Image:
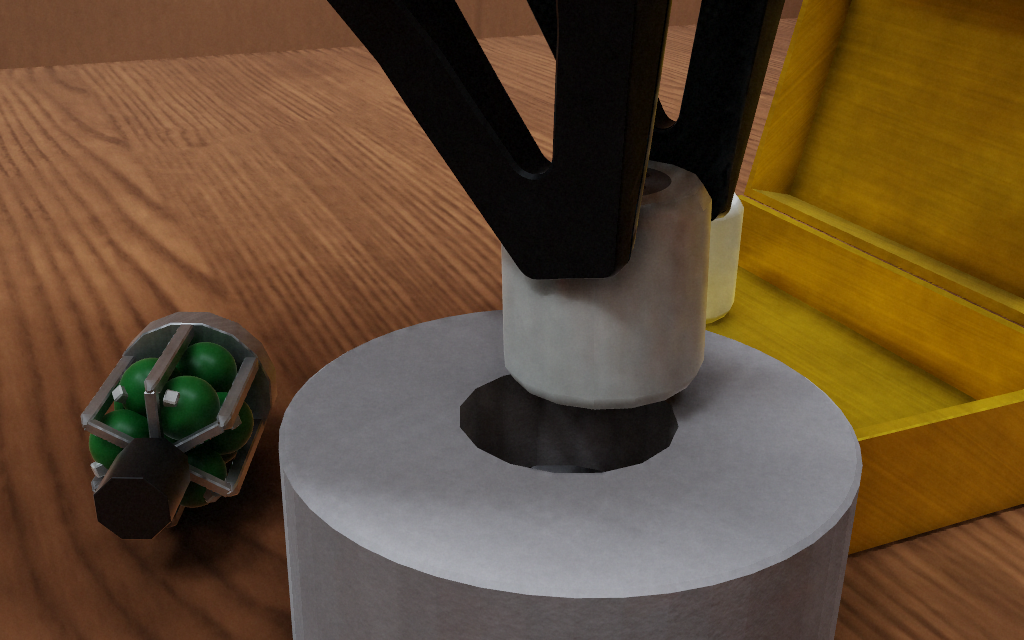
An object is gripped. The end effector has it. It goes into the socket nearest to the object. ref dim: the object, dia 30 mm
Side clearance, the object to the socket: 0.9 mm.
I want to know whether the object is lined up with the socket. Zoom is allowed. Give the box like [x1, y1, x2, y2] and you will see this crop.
[410, 90, 960, 640]
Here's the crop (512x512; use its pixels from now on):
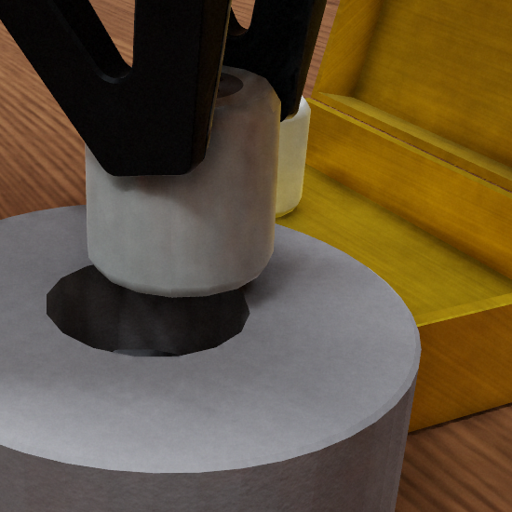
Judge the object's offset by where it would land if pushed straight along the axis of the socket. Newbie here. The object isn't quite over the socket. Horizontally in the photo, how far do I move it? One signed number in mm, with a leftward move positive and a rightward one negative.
+5 mm
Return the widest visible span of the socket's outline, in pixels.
204
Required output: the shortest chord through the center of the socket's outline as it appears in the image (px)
97
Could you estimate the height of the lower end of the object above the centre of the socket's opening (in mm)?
4
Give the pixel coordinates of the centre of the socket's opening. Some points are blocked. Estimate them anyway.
(146, 303)
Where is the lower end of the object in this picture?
(179, 260)
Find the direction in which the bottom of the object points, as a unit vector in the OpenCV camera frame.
[0.02, 0.92, 0.38]
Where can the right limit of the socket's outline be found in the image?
(250, 309)
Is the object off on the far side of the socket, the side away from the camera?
Yes
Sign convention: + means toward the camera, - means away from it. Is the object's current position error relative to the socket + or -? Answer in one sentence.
The error is -.
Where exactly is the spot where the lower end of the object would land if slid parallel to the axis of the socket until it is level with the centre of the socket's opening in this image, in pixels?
(177, 279)
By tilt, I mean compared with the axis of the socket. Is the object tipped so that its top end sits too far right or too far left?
left
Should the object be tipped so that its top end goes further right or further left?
right
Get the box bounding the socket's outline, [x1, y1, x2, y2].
[46, 259, 250, 356]
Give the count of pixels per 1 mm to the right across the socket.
6.3
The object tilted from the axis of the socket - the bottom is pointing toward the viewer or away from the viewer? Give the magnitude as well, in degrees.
1° toward
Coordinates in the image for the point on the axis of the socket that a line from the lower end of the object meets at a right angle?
(147, 284)
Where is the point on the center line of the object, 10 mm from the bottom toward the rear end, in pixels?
(179, 204)
